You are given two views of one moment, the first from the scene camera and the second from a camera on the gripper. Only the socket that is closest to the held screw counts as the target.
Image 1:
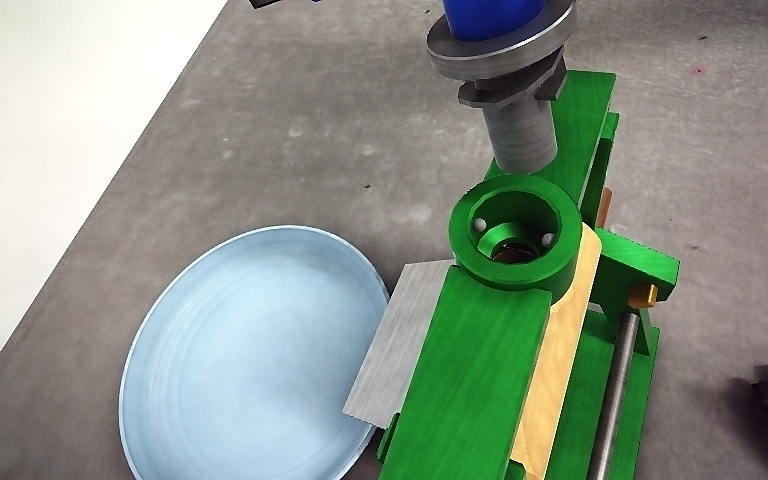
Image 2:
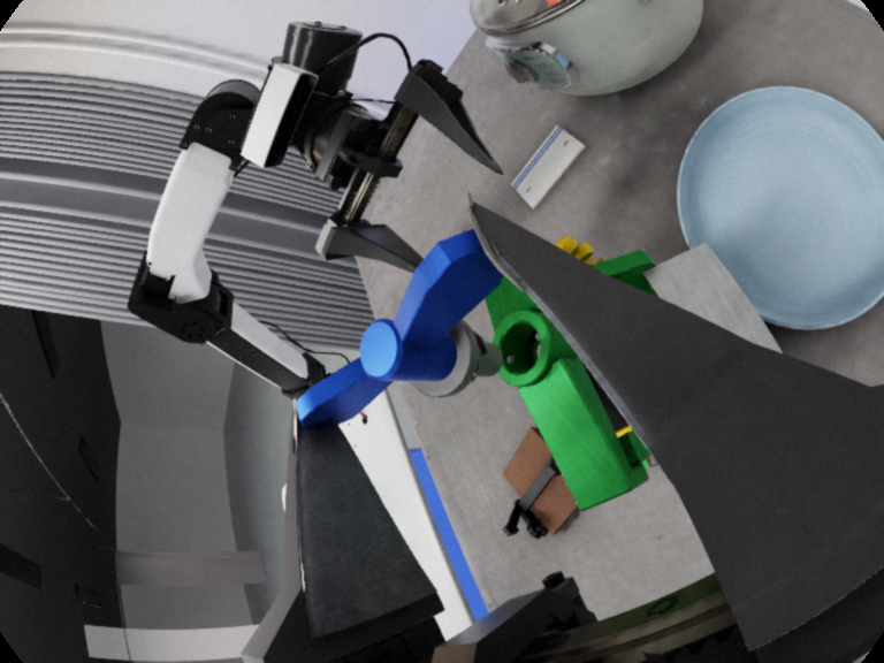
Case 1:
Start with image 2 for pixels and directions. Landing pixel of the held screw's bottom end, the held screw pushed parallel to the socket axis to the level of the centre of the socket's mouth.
(520, 362)
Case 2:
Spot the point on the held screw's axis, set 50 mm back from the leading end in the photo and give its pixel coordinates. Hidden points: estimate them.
(384, 349)
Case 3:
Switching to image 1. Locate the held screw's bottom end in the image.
(527, 159)
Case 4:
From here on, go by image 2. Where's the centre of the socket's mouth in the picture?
(518, 347)
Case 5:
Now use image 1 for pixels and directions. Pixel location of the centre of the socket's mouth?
(513, 224)
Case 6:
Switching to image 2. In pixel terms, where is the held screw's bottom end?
(489, 359)
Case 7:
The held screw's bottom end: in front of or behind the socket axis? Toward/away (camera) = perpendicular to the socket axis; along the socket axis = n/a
in front
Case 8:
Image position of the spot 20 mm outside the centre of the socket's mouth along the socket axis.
(481, 342)
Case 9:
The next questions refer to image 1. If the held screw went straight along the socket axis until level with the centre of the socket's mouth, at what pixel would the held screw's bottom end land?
(527, 206)
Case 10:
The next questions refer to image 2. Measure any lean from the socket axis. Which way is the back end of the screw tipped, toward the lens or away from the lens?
Toward the lens
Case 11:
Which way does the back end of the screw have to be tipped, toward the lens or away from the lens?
Away from the lens
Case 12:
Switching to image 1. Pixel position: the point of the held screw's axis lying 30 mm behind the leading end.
(496, 18)
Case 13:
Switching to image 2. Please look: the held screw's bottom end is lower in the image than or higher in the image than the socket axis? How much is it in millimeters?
lower, 5.6 mm
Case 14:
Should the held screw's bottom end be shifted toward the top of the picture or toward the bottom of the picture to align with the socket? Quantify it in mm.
up, 5.6 mm
